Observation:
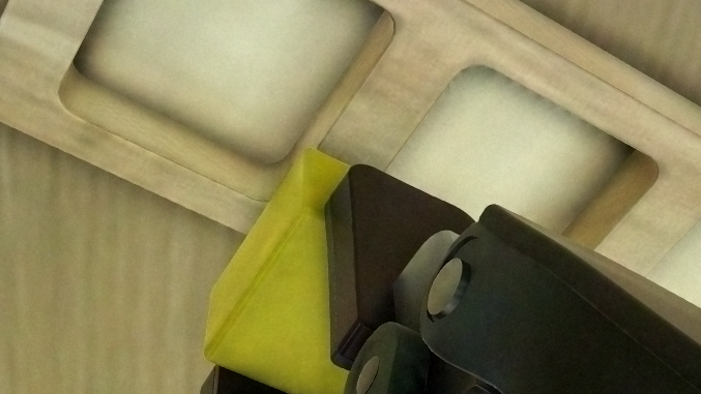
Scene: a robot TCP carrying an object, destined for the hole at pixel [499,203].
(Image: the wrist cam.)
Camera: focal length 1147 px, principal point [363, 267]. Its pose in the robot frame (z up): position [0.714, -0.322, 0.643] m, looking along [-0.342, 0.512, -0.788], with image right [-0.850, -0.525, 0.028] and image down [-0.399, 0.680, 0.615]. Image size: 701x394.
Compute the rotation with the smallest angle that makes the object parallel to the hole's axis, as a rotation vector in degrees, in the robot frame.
[0, 0, 0]
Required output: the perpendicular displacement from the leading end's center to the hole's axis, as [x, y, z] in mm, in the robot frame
[-21.5, -14.4, 0.0]
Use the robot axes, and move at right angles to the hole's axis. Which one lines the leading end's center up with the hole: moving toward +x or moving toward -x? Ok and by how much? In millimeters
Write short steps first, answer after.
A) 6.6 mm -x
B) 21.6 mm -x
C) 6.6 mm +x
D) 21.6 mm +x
Move to the right ≈ 25.8 mm, along [-0.78, -0.63, 0.00]
Move further from the camera ≈ 2.3 mm, along [-0.63, 0.78, 0.00]
x: 25.8 × -0.78 + 2.3 × -0.63 = -21.6 mm
=> B
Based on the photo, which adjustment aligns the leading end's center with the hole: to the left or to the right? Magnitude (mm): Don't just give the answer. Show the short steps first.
Leading end at [344, 259], hole at [499, 203]
Gap along the axis ≈ 13.2 mm
Pushed straight in, it lands at [342, 211]
Its miss has a component of 156.5 px to the left
Scale that way ≈ 6.07 px/mm
Offset = 156.5 / 6.07 = 25.8 mm
=> 25.8 mm right
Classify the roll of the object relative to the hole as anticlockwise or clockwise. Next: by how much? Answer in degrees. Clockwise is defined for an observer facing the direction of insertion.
1° anticlockwise
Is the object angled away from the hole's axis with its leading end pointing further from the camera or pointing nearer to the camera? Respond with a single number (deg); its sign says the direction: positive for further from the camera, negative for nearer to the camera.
0
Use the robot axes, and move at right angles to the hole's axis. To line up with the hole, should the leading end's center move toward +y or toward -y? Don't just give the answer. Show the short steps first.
Move to the right ≈ 25.8 mm, along [-0.78, -0.63, 0.00]
Move further from the camera ≈ 2.3 mm, along [-0.63, 0.78, 0.00]
y: 25.8 × -0.63 + 2.3 × 0.78 = -14.5 mm
=> -y
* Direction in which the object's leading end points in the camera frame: [-0.02, -0.61, 0.79]
